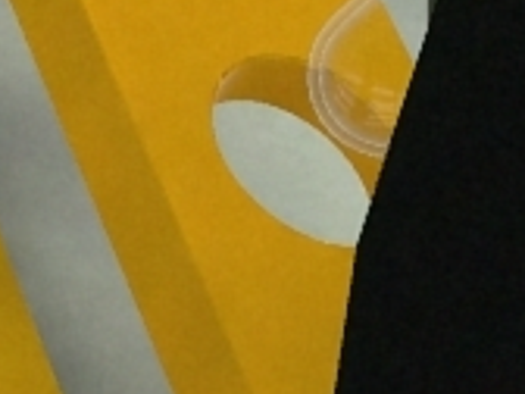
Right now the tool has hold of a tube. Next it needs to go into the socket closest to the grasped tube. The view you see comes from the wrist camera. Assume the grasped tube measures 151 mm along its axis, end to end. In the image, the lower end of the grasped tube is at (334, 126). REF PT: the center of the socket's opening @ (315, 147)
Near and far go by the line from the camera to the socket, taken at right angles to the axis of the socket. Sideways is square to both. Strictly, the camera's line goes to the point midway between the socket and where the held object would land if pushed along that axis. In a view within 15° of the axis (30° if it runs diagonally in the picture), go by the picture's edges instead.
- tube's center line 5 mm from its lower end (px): (371, 92)
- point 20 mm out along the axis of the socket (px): (426, 21)
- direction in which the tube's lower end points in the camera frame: [-0.72, 0.63, 0.28]
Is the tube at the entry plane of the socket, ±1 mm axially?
no
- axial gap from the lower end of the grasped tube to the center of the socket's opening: 9.8 mm
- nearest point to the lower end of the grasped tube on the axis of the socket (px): (368, 87)
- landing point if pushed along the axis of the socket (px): (280, 187)
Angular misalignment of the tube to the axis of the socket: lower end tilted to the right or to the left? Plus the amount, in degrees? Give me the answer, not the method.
6° left
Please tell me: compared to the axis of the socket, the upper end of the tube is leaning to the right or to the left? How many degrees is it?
6° right
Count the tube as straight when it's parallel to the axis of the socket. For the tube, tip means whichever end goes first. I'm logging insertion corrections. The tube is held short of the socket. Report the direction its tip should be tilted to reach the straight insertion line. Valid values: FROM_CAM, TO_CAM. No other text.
FROM_CAM
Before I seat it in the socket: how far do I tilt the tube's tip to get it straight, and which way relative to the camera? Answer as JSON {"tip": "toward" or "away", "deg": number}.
{"tip": "away", "deg": 16}
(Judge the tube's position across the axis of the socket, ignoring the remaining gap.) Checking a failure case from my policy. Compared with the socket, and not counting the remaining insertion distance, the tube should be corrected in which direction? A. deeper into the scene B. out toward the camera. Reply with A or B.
A
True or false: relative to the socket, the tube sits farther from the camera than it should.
False
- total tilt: 17°
